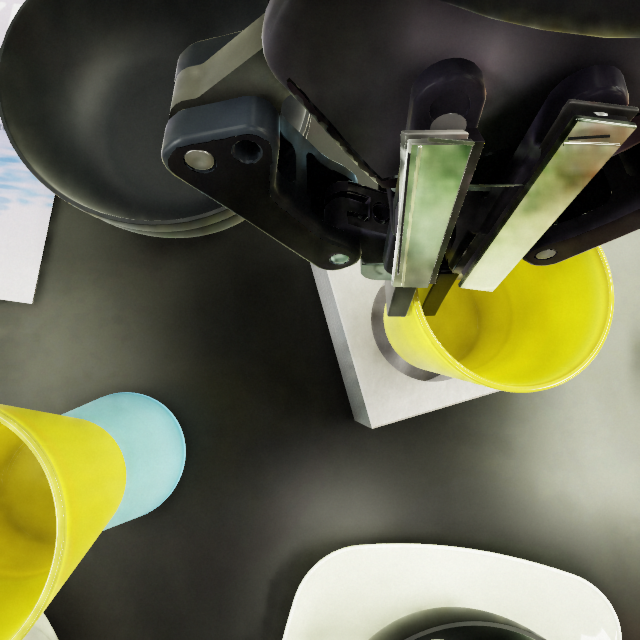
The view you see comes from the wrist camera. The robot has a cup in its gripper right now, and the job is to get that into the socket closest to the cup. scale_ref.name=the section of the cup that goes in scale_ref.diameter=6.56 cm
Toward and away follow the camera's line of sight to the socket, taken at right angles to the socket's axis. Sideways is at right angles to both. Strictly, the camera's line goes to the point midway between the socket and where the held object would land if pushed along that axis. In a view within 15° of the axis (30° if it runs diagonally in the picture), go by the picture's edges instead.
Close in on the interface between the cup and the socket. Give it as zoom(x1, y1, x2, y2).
zoom(350, 240, 560, 450)
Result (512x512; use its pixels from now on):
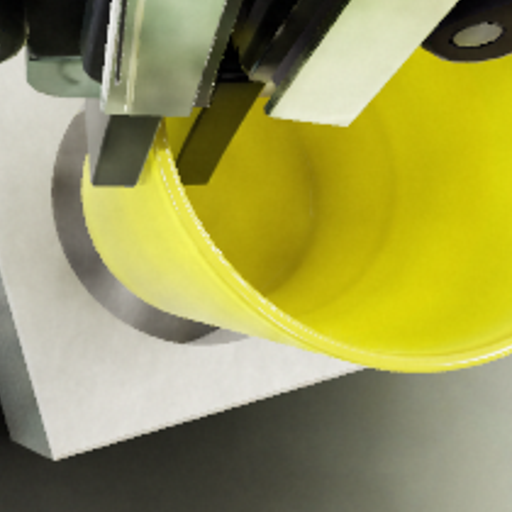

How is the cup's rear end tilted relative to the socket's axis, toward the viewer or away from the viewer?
away

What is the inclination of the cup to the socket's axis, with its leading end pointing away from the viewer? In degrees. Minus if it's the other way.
-2.9

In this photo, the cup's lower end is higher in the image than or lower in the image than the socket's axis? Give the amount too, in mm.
0.2 mm lower

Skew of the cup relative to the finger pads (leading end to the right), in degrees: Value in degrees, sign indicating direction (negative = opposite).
-8.1
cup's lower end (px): [200, 196]
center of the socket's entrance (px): [197, 196]
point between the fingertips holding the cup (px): [143, 130]
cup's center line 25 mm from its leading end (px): [246, 175]
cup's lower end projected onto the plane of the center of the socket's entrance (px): [197, 197]
